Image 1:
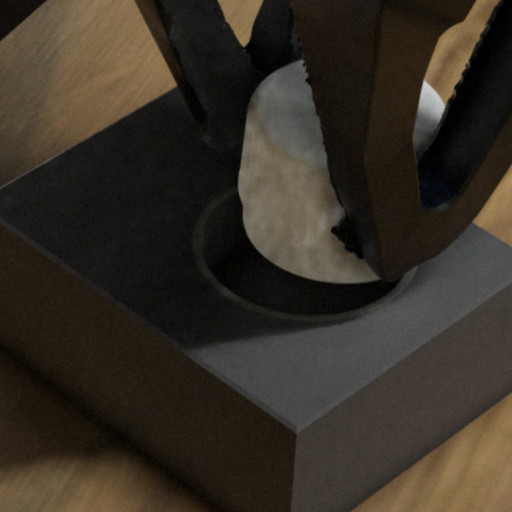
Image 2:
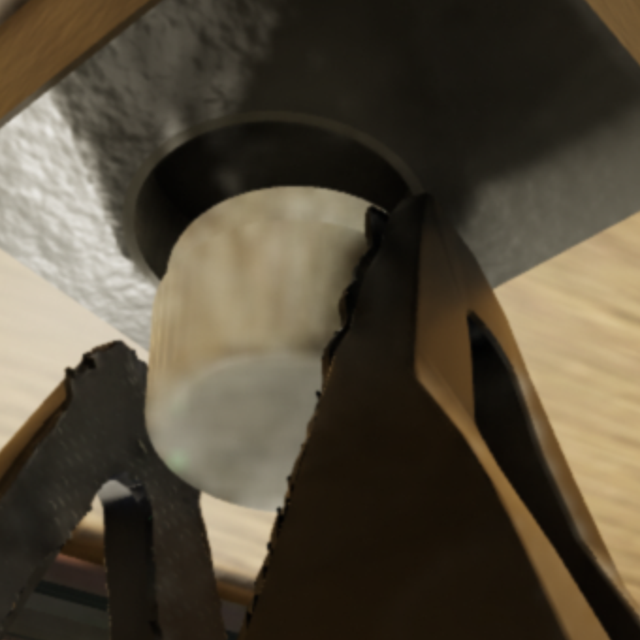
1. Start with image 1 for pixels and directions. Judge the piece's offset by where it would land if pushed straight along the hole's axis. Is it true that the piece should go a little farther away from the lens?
No
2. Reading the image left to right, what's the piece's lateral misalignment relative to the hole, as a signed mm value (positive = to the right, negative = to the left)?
+4.7 mm
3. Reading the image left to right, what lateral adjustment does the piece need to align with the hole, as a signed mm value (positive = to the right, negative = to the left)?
-4.7 mm
